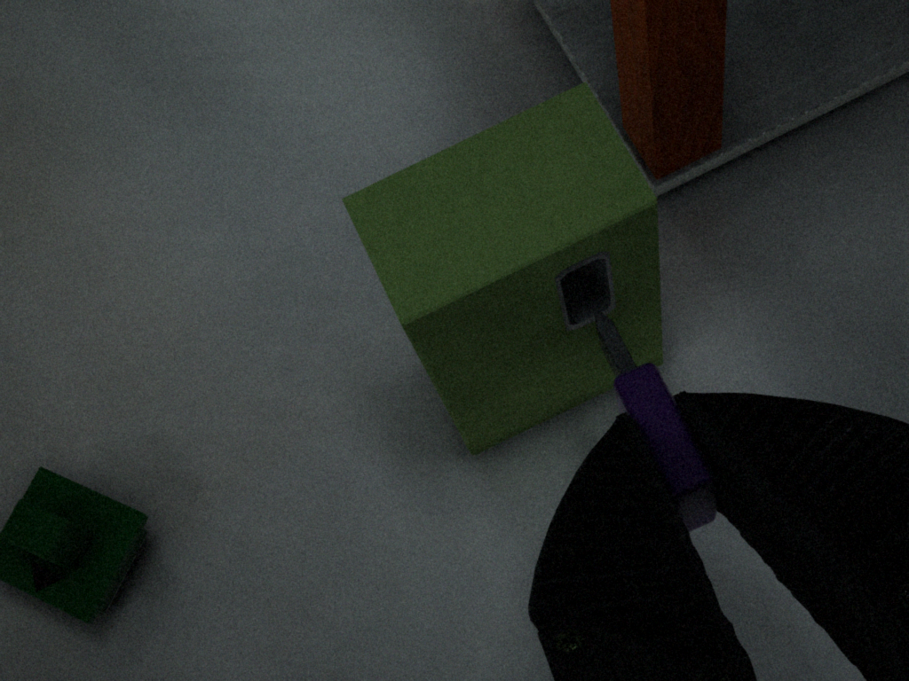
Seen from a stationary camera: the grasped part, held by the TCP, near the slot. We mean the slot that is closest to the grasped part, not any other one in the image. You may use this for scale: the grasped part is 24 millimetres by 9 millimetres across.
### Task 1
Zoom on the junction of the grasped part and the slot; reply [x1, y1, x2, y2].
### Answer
[450, 190, 880, 620]
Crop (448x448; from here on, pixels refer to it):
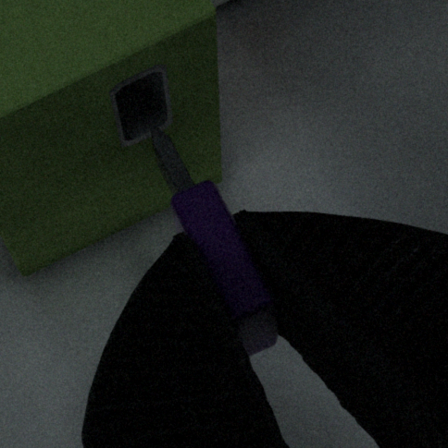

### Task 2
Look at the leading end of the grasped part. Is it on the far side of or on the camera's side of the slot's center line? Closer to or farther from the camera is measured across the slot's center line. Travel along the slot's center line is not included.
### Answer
far side

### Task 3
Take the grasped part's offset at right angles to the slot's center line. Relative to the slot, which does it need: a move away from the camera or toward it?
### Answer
toward

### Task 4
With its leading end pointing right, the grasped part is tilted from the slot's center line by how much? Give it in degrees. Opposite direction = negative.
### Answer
+1.5

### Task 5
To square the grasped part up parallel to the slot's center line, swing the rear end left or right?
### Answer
right

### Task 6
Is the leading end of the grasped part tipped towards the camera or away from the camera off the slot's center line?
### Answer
away

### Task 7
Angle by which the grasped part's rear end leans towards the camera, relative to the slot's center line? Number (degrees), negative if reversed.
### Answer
+4.9

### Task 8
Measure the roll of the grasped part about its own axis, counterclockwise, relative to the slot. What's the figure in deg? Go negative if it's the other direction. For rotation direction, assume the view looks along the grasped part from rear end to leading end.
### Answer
+0.7

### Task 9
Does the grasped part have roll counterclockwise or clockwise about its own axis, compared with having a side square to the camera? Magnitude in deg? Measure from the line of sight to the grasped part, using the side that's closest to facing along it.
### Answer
6.4° clockwise
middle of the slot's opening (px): (142, 107)
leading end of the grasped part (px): (155, 135)
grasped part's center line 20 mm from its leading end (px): (198, 219)
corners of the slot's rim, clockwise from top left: (114, 91), (161, 68), (168, 122), (125, 143)
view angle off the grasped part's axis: 63.1°
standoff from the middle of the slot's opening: 2.3 mm
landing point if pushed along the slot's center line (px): (149, 125)
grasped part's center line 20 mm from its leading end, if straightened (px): (202, 220)
